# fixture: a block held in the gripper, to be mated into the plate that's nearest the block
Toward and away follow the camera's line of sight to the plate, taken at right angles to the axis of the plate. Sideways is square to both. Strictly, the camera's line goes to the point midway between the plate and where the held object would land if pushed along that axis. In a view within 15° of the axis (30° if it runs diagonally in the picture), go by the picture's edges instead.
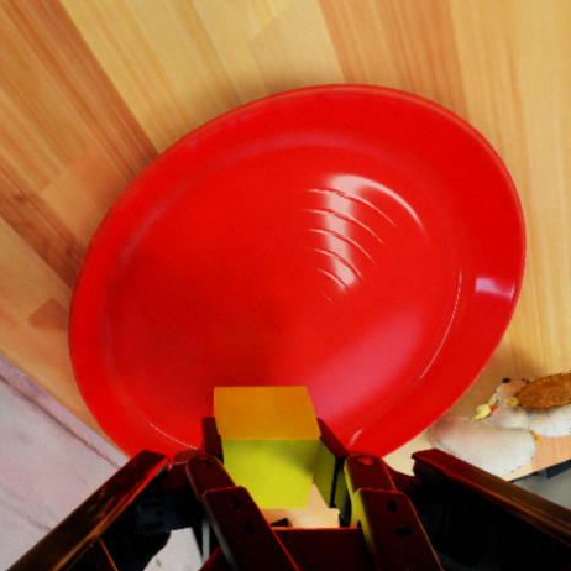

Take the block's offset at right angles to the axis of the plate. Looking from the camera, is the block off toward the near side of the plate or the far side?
Far side
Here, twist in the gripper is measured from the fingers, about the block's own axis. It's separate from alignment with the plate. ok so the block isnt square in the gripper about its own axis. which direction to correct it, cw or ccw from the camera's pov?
ccw
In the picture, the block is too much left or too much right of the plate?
Too much left
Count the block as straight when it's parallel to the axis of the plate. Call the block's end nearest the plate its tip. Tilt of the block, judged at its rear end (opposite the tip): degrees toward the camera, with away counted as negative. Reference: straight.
8.1°
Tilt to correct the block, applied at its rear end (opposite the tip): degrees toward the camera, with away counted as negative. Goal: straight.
-8.1°
